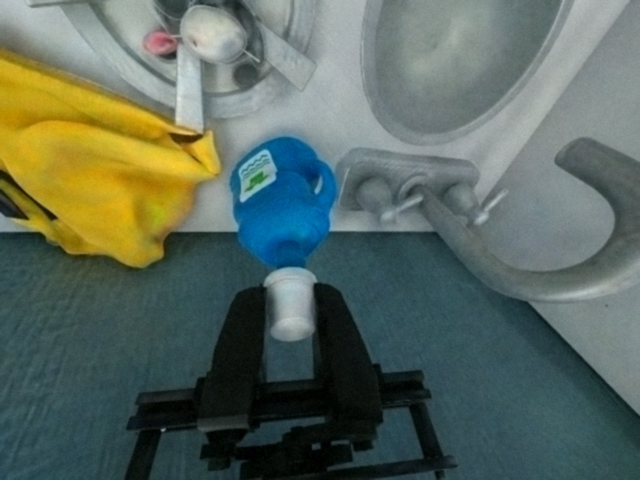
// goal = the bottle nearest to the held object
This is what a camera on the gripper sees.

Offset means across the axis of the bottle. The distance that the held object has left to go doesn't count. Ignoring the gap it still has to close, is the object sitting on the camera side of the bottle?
Yes
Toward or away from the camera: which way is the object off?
Toward the camera
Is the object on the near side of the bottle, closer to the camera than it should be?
Yes
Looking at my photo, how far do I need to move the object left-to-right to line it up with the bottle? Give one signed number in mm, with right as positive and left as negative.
+1.8 mm
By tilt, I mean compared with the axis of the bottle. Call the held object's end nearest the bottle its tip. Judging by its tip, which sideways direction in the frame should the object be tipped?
Left
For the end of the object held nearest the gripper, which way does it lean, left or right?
left
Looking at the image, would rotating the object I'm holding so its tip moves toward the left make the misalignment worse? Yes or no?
No
